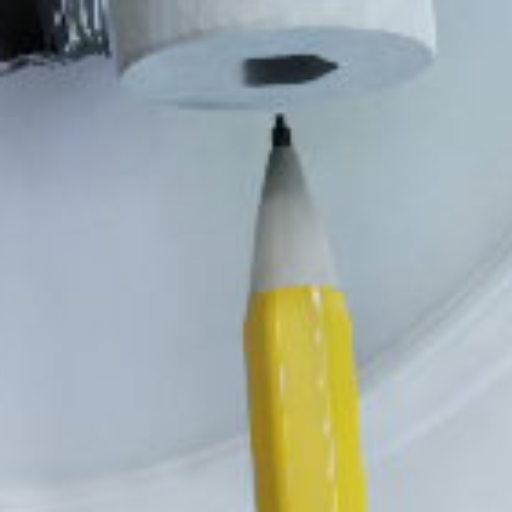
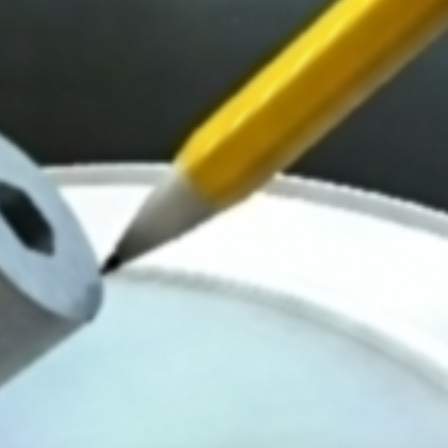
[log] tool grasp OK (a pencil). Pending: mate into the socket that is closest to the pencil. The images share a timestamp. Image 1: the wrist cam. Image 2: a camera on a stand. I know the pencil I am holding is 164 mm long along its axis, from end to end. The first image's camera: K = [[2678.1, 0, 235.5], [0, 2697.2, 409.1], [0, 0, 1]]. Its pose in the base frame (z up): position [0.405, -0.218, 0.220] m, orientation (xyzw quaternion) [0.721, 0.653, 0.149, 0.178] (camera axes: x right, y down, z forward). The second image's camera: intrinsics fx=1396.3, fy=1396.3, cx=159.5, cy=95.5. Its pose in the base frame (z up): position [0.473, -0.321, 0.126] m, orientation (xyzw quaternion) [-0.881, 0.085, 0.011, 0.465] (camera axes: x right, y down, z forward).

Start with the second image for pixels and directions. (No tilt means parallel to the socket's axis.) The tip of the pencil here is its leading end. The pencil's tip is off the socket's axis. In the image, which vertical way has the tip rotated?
Down
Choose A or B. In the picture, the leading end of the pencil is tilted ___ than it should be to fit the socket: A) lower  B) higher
A
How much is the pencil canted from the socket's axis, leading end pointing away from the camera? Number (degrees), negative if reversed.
3
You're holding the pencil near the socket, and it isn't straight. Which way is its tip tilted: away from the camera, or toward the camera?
away
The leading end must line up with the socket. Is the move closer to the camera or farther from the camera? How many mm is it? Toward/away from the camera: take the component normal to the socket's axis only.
5.0 mm closer
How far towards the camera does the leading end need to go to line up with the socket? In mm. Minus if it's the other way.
5.0
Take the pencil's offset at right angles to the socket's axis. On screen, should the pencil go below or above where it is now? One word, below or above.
above
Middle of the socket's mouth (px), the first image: [277, 71]
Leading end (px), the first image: [279, 115]
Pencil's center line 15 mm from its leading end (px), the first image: [295, 320]
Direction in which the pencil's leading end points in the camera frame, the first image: [-0.07, -0.97, 0.23]
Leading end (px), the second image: [101, 272]
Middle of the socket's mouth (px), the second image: [24, 218]
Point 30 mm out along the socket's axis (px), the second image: [290, 12]
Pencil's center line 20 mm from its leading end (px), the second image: [258, 133]
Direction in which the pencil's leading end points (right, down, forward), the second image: [-0.70, 0.64, 0.32]
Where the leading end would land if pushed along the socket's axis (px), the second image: [95, 277]
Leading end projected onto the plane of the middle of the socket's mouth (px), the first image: [278, 105]
